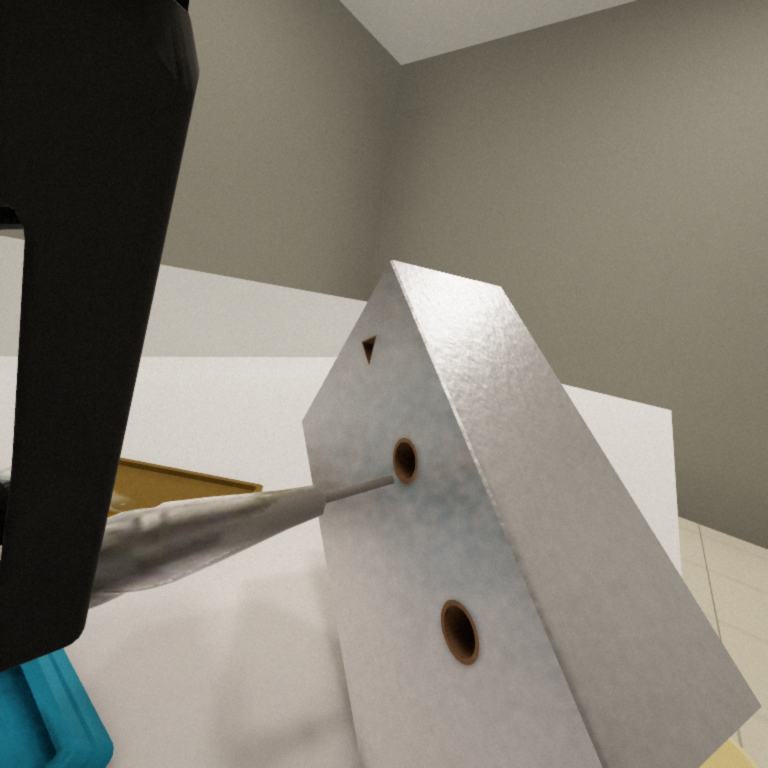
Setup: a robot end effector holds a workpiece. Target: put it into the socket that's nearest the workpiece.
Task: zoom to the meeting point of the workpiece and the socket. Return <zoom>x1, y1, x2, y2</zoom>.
<zoom>290, 400, 450, 560</zoom>
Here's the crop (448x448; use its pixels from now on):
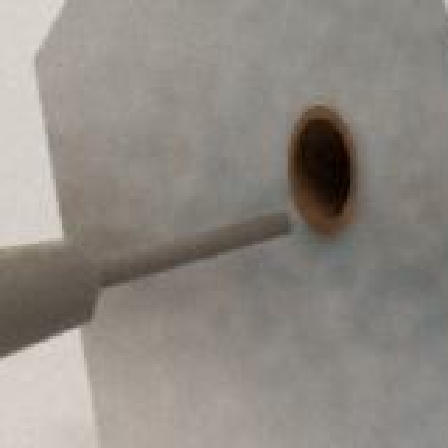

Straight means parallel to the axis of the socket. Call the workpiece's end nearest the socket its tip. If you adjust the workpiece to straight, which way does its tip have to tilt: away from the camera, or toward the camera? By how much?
Away from the camera, 5 degrees

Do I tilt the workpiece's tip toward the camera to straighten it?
No.

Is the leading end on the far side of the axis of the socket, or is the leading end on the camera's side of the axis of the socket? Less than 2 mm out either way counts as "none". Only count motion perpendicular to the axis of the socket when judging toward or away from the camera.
Far side

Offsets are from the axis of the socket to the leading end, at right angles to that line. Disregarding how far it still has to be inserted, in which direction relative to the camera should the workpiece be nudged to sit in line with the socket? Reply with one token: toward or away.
toward

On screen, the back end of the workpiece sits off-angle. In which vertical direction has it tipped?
Down

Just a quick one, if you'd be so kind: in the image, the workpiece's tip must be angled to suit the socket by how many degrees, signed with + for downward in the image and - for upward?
+9°
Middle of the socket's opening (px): [321, 169]
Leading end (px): [285, 222]
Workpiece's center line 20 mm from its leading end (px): [52, 286]
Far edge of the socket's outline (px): [294, 172]
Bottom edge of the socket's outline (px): [325, 223]
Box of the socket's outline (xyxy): [294, 117, 350, 222]
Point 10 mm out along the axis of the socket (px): [214, 175]
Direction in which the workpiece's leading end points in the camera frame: [0.88, -0.13, 0.45]
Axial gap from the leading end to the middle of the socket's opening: 2.2 mm
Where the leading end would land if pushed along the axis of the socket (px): [308, 220]
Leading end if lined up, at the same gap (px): [298, 171]
